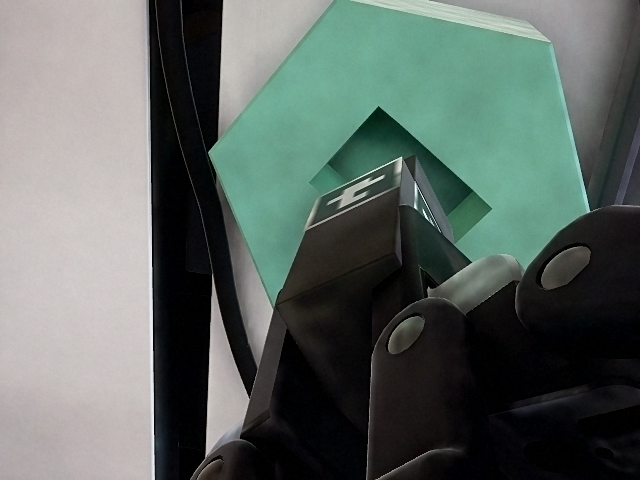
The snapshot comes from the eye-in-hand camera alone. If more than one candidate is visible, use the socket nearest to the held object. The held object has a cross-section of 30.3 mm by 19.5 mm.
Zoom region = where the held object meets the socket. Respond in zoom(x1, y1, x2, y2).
zoom(270, 40, 580, 350)
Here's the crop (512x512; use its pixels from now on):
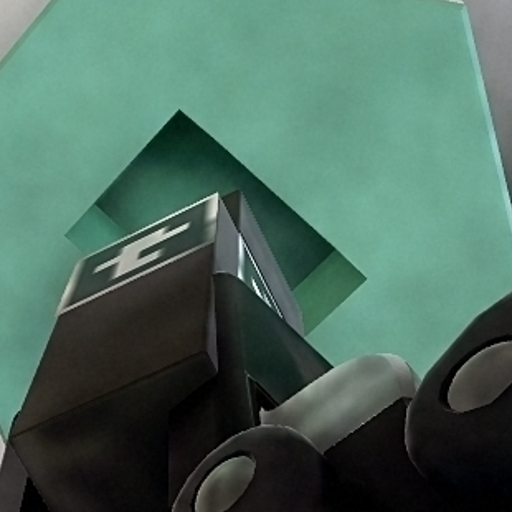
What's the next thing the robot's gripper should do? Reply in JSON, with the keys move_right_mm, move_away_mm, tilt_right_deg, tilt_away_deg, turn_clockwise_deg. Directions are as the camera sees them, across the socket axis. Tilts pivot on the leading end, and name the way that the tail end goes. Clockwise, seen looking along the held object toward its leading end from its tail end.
{"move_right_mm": 0.8, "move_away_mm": -2.6, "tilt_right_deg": 0, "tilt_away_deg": 2, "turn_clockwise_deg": -21}
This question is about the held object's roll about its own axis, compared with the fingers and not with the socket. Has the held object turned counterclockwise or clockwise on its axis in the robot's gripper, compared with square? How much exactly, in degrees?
Clockwise, 14 degrees
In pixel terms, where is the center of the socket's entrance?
(214, 257)
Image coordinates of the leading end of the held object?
(207, 281)
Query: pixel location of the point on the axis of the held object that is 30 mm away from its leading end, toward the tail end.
(199, 368)
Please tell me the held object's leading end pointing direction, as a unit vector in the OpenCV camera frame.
[0.13, -0.37, 0.92]
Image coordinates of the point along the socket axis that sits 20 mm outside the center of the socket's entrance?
(210, 311)
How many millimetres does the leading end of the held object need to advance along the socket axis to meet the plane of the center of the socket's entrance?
3 mm
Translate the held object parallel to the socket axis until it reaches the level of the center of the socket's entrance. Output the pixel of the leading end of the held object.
(207, 273)
